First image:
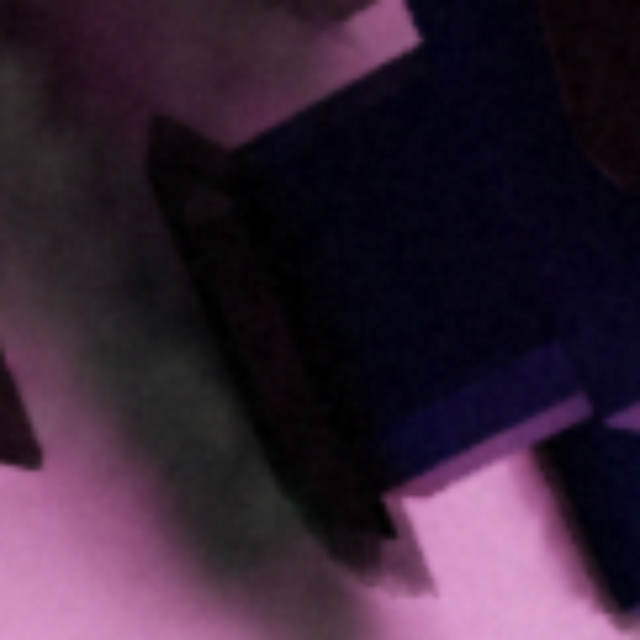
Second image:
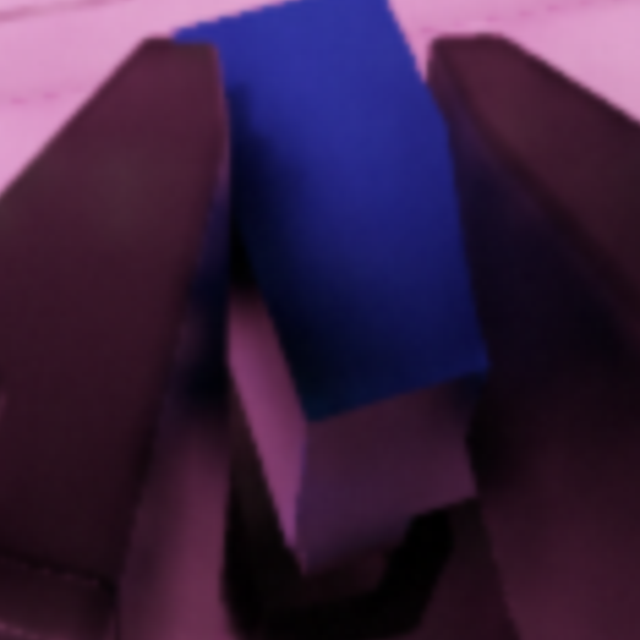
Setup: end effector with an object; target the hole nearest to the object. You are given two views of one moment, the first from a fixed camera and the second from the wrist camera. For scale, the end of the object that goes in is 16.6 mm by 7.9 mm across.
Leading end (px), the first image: (317, 326)
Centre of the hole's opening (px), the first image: (280, 348)
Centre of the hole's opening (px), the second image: (305, 429)
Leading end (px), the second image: (318, 408)
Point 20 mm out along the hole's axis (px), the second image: (329, 273)
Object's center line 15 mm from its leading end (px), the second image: (332, 287)
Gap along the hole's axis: 2 mm
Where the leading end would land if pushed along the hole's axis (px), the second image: (315, 423)
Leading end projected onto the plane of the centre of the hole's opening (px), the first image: (275, 350)
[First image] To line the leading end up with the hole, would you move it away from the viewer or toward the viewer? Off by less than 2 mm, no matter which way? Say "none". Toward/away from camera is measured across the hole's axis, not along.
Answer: none
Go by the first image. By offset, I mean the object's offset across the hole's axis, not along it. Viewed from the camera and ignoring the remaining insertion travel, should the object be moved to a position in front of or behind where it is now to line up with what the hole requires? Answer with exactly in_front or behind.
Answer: behind
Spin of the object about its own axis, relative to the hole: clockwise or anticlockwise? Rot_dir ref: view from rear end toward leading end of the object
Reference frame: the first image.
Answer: Anticlockwise
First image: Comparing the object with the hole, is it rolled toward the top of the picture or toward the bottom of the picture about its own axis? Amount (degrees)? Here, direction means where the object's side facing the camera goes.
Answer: 5.2° down
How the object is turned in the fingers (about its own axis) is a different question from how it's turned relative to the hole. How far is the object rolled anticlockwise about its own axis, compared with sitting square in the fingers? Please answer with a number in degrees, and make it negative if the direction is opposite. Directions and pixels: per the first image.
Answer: 16.0
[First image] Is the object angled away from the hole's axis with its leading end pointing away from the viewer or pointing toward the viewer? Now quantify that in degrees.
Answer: 0.4° toward
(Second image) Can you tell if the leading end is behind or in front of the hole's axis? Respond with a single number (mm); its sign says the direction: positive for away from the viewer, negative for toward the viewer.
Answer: 0
